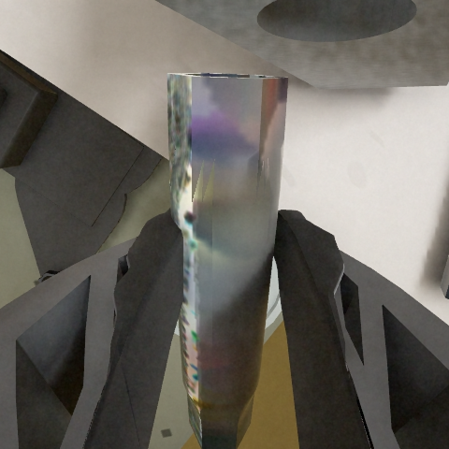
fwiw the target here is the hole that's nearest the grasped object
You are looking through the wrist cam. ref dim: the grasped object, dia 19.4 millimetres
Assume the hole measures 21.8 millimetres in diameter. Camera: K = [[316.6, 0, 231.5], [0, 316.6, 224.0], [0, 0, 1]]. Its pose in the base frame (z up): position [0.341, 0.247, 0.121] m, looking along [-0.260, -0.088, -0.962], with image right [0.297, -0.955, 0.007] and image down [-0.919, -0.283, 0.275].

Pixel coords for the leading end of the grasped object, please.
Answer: [227, 75]

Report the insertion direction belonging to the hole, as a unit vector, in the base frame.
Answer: [0.97, 0.26, 0.00]

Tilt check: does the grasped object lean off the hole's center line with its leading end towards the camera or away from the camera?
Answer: towards

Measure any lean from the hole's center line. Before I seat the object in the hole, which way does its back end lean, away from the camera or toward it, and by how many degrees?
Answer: Away from the camera, by 12 degrees.

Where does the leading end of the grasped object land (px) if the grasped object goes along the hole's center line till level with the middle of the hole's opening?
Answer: [229, 14]

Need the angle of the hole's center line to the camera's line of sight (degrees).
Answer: 73°

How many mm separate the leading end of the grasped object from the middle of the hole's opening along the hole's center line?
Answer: 7.9 mm

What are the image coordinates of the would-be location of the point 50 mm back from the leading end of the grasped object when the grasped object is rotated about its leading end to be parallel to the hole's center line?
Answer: [218, 357]

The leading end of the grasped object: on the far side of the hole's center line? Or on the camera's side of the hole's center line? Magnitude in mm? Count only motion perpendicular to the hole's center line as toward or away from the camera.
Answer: camera's side, 2.3 mm

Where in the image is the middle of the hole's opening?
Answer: [331, 20]

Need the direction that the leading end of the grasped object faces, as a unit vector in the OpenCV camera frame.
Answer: [0.03, -0.89, -0.46]

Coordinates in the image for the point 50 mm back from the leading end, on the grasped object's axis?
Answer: [222, 322]

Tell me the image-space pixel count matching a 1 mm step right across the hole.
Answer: 7.1

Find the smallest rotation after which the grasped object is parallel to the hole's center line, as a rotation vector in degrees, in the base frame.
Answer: [-3, 11, -1]

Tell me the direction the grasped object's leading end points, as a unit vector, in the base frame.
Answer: [0.94, 0.26, 0.20]

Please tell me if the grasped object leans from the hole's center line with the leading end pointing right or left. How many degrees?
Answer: right, 1°

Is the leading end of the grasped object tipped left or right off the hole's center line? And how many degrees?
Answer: right, 1°

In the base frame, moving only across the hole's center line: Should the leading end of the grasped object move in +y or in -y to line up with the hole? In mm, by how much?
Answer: -y, 14.3 mm

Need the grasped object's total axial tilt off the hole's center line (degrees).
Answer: 12°
